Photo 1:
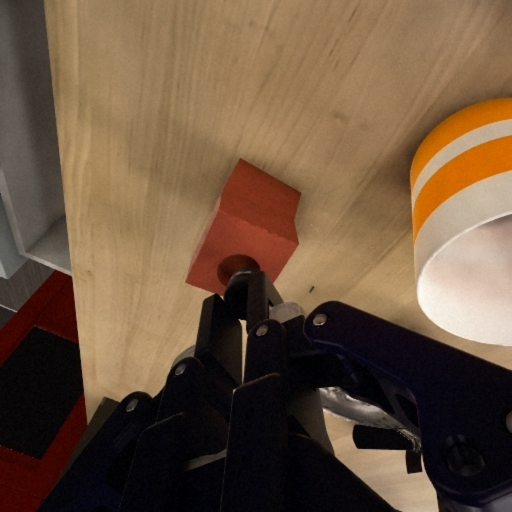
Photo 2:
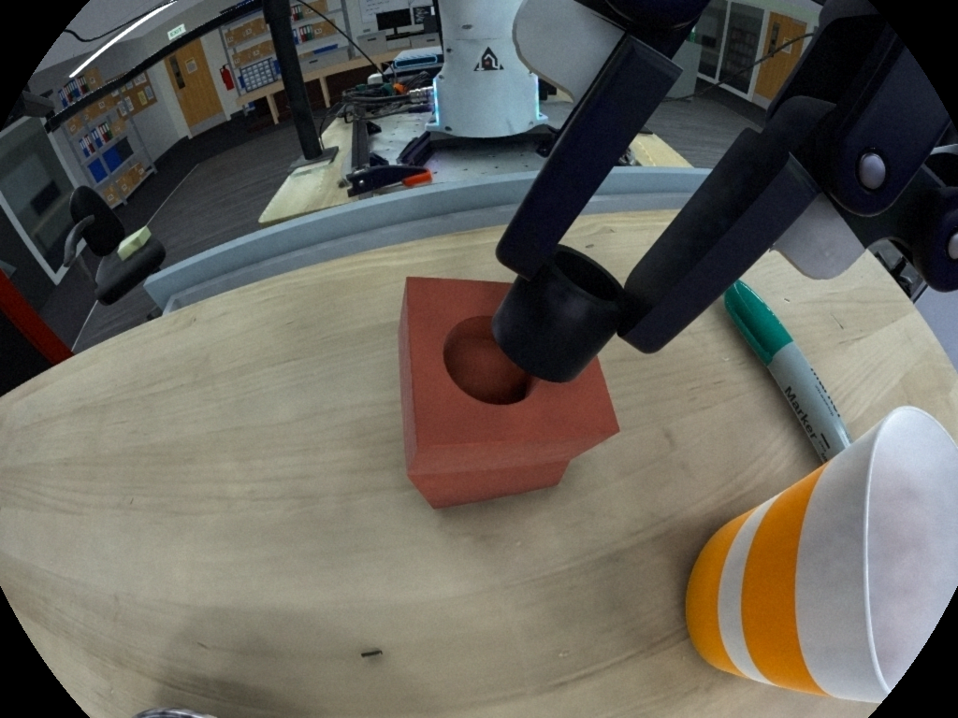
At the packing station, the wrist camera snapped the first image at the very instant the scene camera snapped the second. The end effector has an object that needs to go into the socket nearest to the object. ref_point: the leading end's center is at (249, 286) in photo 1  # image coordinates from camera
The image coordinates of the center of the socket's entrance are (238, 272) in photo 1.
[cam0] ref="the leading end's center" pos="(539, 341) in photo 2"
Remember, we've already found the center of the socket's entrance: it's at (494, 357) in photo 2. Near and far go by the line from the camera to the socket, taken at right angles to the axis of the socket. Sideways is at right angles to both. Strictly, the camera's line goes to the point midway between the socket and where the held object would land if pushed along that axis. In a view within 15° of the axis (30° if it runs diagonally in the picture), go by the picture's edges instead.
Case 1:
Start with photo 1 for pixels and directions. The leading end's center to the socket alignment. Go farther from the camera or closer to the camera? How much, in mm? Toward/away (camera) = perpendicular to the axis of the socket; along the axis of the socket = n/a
Farther, 2.1 mm
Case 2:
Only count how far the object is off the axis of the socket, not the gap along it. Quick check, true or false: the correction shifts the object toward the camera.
False
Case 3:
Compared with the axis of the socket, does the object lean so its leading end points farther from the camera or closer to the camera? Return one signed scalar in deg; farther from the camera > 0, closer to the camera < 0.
+14
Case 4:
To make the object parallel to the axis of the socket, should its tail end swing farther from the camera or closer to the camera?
Farther
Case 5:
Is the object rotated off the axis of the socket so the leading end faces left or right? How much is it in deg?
Right, 6 degrees
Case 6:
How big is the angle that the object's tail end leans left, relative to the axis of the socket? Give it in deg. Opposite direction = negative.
+6
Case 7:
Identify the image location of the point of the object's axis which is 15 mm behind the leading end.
(245, 300)
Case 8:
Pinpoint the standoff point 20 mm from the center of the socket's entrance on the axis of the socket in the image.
(237, 297)
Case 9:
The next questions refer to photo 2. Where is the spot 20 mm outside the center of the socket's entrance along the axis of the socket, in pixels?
(526, 303)
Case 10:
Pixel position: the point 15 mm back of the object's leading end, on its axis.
(581, 283)
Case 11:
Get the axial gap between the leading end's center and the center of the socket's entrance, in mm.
13.8 mm
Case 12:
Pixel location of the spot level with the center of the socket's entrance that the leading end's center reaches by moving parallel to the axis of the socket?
(515, 374)
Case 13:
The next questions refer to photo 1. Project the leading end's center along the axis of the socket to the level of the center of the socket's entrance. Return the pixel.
(249, 270)
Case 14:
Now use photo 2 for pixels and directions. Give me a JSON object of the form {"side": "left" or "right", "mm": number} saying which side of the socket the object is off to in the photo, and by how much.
{"side": "right", "mm": 6.0}
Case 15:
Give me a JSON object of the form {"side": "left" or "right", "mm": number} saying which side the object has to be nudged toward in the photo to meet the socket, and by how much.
{"side": "left", "mm": 6.0}
